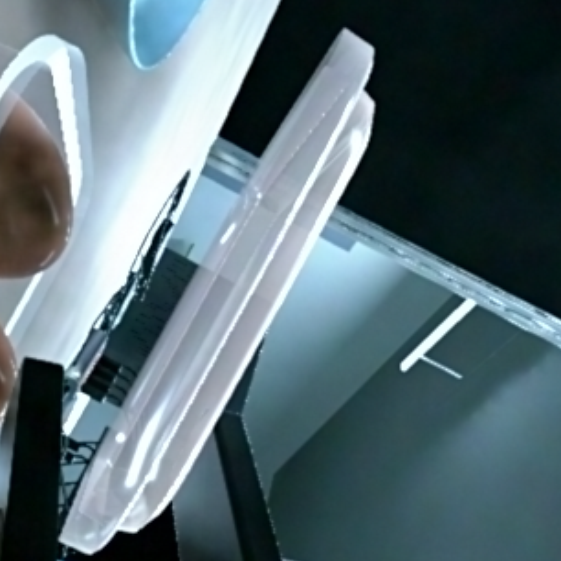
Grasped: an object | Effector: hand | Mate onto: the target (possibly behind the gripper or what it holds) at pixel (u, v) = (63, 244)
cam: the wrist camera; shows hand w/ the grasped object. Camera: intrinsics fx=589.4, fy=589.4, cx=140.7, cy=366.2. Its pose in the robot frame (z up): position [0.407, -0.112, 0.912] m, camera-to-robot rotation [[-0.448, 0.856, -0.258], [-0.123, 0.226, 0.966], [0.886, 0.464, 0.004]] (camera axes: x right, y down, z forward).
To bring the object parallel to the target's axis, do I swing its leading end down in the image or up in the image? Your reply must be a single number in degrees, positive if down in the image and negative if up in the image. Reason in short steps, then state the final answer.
Leading end at (181, 307)
10 mm back along its center line: (218, 328)
If it were straight, that would be at (219, 327)
The difference has a component of 1.1 px down in the image
At about 4.38 px/mm, that's 1.1 / 4.38 = 0.3 mm
Its back end leans asin(0.3 / 10) = 2° that way, so its leading end points up in the image
Final answer: 2
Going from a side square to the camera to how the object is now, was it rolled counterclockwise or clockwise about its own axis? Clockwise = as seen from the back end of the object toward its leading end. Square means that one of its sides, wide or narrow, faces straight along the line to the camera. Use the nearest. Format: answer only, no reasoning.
clockwise
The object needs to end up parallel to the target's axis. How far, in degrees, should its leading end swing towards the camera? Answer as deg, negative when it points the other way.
-1
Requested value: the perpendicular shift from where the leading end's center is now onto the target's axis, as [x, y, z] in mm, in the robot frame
[-1.0, 1.7, 0.0]
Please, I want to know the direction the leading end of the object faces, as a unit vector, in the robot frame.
[-0.02, -0.02, -1.00]
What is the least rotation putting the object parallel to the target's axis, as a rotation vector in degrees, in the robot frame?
[1, -1, 0]
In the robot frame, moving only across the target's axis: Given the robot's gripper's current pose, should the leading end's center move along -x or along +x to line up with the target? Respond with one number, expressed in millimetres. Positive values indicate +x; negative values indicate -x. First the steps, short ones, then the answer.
Move down in the image ≈ -0.3 mm, along [0.93, 0.37, 0.00]
Move farther from the camera ≈ 2.0 mm, along [-0.37, 0.93, 0.00]
x: -0.3 × 0.93 + 2.0 × -0.37 = -1.0 mm
Final answer: -1.0
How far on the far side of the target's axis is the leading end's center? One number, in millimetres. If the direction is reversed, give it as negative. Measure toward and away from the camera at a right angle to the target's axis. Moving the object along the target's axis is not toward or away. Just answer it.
-2.0
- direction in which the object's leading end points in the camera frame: [-0.87, -0.48, -0.02]
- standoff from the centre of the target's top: 30.9 mm
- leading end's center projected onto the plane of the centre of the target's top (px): (61, 244)
